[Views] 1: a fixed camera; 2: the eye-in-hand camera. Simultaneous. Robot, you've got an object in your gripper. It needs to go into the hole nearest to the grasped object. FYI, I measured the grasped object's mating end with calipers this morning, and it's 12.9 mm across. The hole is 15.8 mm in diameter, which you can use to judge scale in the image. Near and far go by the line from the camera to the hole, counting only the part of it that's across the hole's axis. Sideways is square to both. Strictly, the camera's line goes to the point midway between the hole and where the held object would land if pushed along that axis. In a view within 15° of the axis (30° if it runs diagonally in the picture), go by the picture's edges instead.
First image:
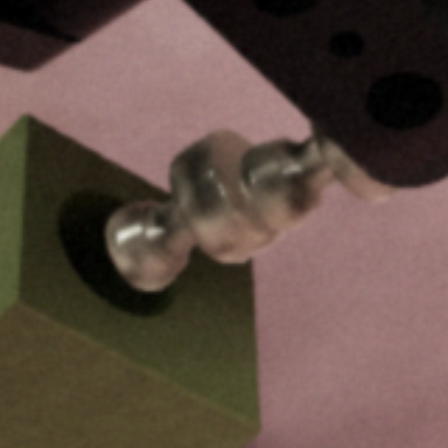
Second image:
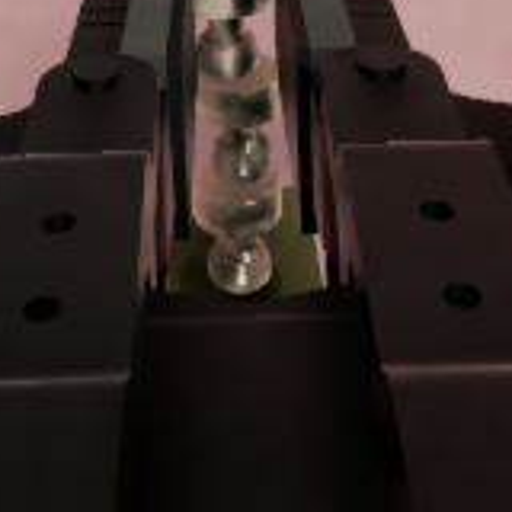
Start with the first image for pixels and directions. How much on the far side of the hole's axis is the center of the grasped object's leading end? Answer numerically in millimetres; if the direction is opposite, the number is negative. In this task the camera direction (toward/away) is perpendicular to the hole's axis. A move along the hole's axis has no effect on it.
-1.5
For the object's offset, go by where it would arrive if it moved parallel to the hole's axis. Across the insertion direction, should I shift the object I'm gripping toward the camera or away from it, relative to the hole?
I should shift it away from the camera.
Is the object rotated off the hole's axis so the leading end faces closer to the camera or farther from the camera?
closer
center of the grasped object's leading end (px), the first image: [126, 256]
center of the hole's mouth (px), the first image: [117, 252]
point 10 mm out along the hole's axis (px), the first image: [177, 198]
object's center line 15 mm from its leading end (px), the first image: [240, 190]
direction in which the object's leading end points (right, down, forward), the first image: [-0.74, 0.46, 0.49]
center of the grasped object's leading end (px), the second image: [240, 278]
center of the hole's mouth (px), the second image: [228, 286]
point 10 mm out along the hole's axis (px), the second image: [226, 235]
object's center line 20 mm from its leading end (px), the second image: [235, 154]
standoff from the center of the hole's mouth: 1.5 mm
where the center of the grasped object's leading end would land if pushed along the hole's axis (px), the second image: [240, 285]
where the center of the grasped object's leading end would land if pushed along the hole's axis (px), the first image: [117, 264]
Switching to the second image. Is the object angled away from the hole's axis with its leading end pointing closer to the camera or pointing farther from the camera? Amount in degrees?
12° closer
